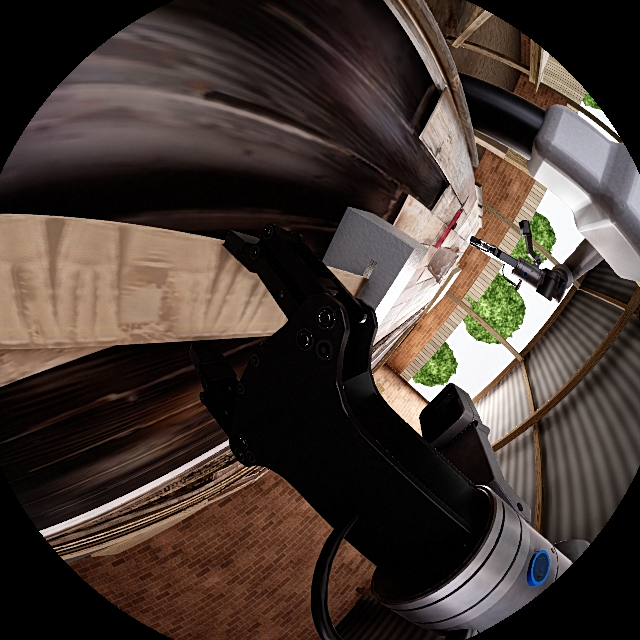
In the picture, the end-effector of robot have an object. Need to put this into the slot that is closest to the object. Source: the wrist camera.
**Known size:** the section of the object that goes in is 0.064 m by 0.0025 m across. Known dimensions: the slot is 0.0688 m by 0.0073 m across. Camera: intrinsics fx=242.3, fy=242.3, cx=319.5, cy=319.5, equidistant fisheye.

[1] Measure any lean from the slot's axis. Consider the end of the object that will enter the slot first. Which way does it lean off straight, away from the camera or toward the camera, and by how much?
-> Away from the camera, 4°
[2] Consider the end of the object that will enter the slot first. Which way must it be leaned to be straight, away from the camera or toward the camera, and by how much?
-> Toward the camera, 4°
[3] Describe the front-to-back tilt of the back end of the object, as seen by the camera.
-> Leaning toward the camera
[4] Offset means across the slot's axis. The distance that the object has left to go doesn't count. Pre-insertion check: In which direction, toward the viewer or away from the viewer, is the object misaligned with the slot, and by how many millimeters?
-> Away from the viewer, 7 mm
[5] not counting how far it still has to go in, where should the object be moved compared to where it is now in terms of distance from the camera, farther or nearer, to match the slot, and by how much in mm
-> nearer, 7 mm
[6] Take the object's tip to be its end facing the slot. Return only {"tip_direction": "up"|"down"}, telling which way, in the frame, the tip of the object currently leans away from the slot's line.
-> {"tip_direction": "down"}
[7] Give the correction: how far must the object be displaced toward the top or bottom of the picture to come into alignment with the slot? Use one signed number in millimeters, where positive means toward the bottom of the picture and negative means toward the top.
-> -14 mm
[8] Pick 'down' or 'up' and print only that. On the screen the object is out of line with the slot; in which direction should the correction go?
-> up
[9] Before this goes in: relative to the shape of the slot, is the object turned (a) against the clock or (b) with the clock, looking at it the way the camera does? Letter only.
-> a
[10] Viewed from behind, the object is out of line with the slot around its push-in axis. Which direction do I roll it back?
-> Clockwise
